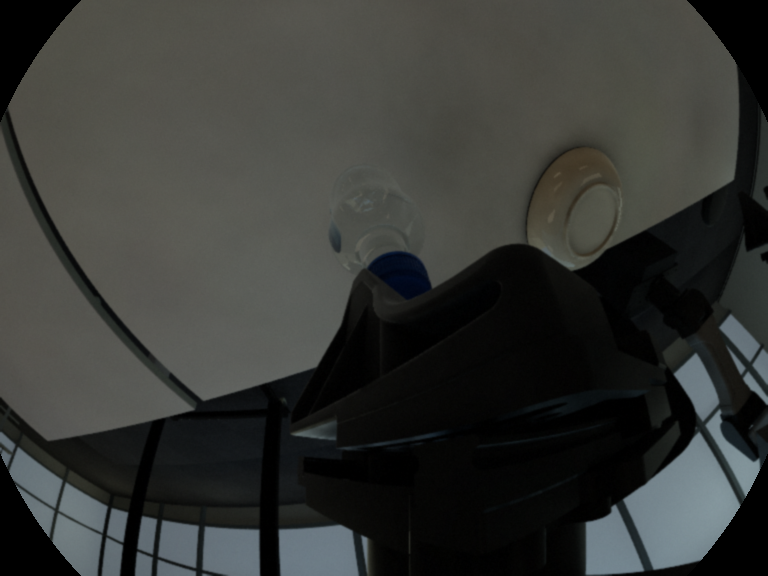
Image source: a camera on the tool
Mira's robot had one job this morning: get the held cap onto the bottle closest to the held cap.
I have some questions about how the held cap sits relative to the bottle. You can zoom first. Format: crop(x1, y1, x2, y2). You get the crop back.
crop(340, 210, 450, 320)
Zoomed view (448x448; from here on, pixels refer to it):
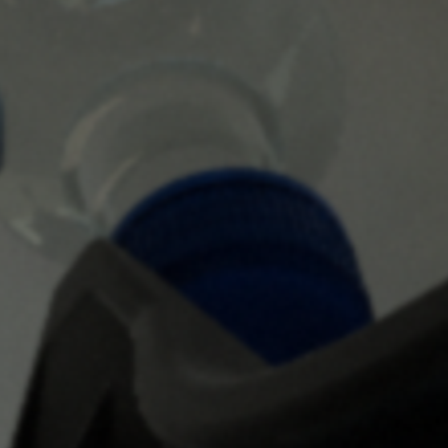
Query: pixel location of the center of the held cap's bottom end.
x=225, y=274
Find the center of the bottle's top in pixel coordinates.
x=193, y=223
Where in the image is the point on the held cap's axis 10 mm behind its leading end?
x=237, y=326
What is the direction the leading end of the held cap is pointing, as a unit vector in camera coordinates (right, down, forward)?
[-0.11, -0.64, 0.76]
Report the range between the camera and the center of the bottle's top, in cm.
15.2 cm
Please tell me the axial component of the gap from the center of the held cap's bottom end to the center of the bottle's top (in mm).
9.2 mm
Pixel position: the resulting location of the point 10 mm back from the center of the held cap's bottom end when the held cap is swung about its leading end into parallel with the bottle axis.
x=241, y=319
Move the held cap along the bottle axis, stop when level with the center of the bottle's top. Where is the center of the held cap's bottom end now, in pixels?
x=212, y=237
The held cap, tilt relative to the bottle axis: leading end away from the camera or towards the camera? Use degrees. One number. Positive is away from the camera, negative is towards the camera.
-4
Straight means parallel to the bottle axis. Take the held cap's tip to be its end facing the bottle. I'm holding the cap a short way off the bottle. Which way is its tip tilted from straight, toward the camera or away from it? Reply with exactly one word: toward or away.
toward
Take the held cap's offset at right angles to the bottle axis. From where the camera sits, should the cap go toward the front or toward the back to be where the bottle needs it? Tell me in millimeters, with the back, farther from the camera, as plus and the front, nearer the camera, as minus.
-3.1 mm
